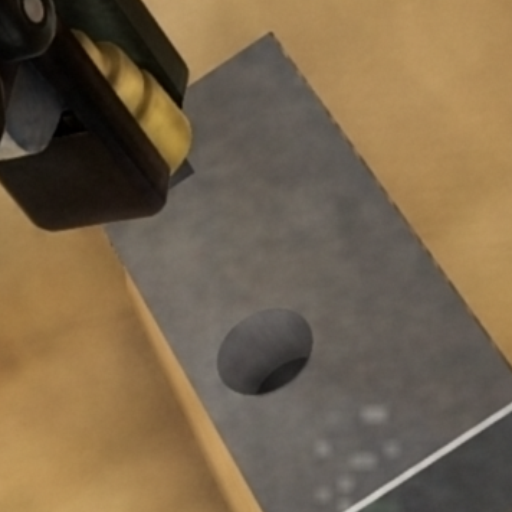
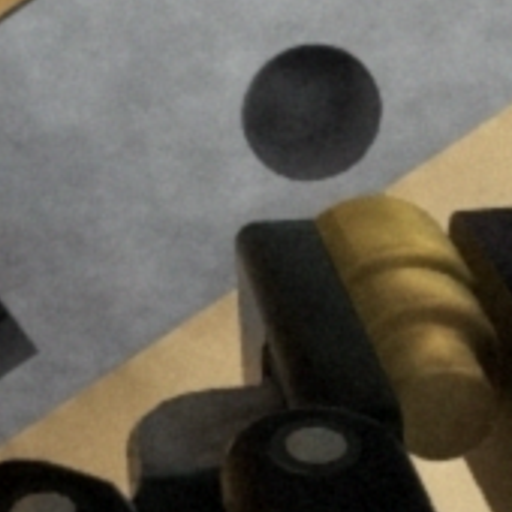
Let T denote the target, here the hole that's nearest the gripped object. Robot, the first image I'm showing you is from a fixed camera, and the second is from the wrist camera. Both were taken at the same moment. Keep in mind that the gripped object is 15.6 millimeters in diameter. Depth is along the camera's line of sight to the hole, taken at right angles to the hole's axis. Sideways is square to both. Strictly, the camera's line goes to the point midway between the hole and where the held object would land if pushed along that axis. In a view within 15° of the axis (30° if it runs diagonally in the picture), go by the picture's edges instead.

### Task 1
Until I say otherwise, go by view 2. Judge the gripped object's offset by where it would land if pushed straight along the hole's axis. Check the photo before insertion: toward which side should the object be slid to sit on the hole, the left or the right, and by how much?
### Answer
The right, 4.7 mm
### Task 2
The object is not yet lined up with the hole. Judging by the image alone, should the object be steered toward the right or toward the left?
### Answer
Toward the right
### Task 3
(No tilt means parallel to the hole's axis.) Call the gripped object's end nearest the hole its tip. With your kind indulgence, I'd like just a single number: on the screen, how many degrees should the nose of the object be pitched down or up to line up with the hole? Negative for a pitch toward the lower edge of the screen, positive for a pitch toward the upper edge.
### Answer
-4°
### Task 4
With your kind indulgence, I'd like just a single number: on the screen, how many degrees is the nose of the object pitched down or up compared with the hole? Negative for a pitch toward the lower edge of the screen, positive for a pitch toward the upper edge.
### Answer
+4°
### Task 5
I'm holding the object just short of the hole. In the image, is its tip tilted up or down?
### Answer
Up
